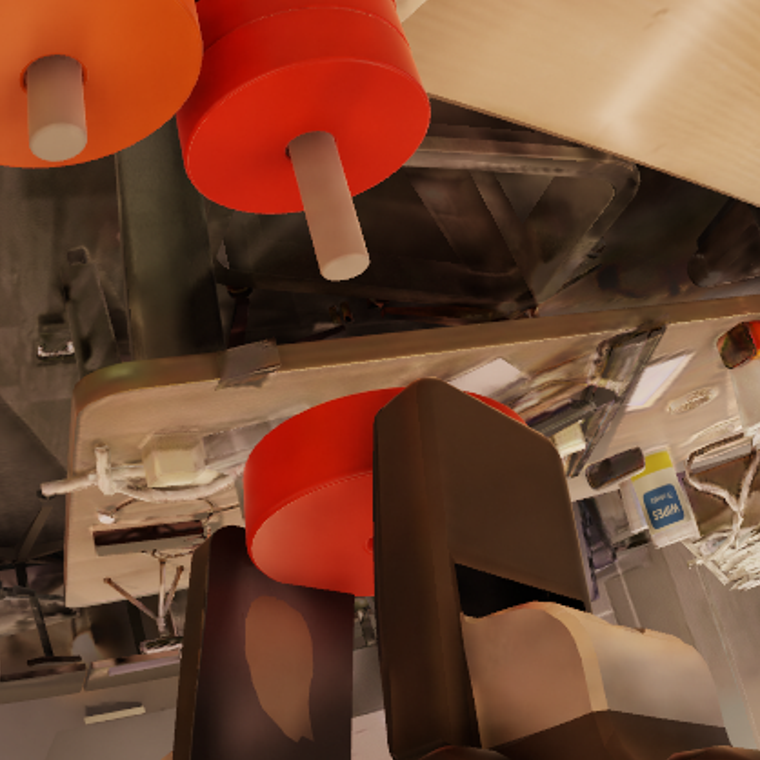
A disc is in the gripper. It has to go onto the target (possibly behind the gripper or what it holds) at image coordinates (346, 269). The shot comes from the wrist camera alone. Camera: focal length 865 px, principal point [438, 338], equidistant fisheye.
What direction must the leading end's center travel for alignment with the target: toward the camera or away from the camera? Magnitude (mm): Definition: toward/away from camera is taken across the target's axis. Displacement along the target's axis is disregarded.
2.0 mm toward
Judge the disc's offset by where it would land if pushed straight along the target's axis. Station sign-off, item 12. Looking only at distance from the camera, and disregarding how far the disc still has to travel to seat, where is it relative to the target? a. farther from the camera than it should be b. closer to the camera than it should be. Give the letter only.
a
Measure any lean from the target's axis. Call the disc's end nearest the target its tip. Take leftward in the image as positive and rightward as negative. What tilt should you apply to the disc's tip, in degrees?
7°
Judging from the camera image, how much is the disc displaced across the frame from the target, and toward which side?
1.8 mm toward the left
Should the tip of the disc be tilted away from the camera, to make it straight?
No
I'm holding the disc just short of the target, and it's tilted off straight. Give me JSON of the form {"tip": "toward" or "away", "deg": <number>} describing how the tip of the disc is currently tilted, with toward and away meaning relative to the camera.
{"tip": "away", "deg": 16}
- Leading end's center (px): [389, 468]
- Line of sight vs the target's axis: 64°
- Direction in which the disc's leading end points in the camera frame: [-0.16, -0.78, 0.60]
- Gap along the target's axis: 27.4 mm
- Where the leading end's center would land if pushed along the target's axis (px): [335, 279]
